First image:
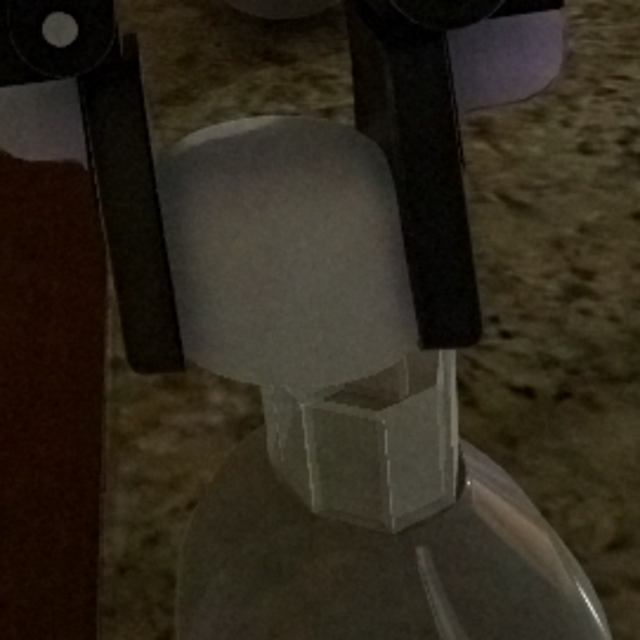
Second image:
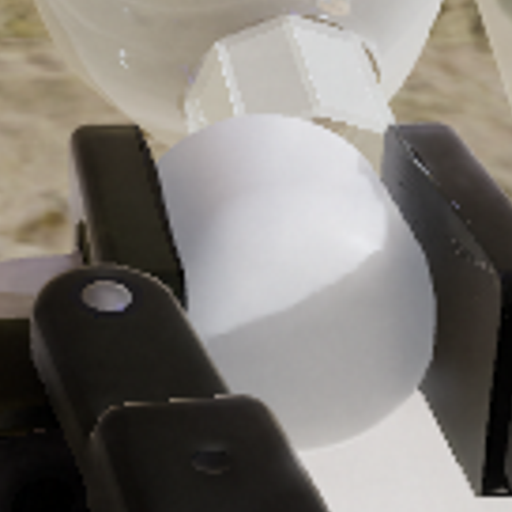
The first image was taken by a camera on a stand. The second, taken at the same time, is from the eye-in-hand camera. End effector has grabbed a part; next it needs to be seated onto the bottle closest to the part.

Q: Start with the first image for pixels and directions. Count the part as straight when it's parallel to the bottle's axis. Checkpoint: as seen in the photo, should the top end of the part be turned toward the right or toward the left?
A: right

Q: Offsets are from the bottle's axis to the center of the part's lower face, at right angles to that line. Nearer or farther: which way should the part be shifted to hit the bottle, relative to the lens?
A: Farther

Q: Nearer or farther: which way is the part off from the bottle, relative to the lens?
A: Nearer

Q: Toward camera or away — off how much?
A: 2 mm toward the camera.

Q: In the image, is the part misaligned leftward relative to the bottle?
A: Yes

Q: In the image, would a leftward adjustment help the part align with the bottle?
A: No

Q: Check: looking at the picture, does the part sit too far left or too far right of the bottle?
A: Too far left

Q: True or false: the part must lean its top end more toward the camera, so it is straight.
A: True

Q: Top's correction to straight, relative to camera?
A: 15° toward the camera.

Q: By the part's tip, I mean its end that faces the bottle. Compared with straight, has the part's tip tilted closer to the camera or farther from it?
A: Closer to the camera.
